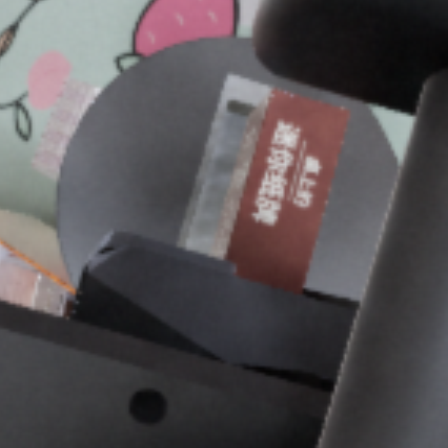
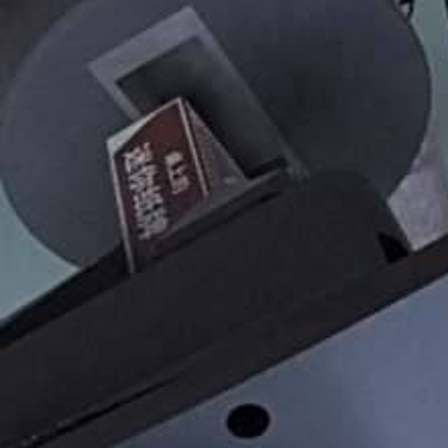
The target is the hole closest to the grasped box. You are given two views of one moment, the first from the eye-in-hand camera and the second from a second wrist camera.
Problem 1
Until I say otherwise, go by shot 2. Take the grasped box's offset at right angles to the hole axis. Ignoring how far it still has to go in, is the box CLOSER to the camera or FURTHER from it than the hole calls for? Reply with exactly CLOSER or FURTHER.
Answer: CLOSER
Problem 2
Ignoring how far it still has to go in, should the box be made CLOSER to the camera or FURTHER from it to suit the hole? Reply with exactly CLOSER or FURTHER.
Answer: FURTHER
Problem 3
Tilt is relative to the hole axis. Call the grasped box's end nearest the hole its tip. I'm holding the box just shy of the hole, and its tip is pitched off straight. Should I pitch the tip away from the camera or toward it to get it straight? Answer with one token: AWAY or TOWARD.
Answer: TOWARD
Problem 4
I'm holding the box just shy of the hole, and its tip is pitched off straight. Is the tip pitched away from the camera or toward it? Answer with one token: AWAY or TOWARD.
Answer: AWAY
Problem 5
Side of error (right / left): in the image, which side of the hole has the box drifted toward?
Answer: Left
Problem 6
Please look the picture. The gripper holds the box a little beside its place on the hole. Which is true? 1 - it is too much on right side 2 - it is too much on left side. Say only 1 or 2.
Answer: 2
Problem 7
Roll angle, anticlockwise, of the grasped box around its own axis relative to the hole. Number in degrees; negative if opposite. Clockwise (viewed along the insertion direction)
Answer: 0.7
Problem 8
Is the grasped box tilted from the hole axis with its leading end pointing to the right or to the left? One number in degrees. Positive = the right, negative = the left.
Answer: -0.7
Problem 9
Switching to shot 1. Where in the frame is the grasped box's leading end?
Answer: [252, 226]
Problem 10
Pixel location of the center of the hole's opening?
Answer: [234, 205]
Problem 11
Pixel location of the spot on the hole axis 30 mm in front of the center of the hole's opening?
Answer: [249, 201]
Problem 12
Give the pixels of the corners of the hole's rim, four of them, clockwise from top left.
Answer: [229, 98], [295, 118], [239, 317], [169, 297]
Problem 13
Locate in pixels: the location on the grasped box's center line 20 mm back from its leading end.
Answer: [263, 226]
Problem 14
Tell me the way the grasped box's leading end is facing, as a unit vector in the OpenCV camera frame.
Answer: [-0.07, 0.10, 0.99]
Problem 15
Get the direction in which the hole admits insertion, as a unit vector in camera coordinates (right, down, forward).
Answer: [-0.10, 0.12, 0.99]
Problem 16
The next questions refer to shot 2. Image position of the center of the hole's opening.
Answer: [221, 144]
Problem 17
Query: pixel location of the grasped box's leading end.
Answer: [214, 203]
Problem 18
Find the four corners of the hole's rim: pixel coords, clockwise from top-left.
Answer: [113, 81], [196, 33], [313, 199], [240, 236]
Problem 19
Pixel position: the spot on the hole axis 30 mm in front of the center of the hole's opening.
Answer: [247, 232]
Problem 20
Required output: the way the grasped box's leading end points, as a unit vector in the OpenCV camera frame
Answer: [-0.10, -0.68, 0.72]
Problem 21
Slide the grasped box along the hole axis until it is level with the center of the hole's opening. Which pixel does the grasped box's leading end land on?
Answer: [196, 137]
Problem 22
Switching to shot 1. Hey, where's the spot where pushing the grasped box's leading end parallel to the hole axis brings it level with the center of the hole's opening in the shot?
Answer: [240, 227]
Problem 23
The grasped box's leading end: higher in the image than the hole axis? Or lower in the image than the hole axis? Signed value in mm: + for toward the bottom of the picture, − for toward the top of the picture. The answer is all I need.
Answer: 6.7
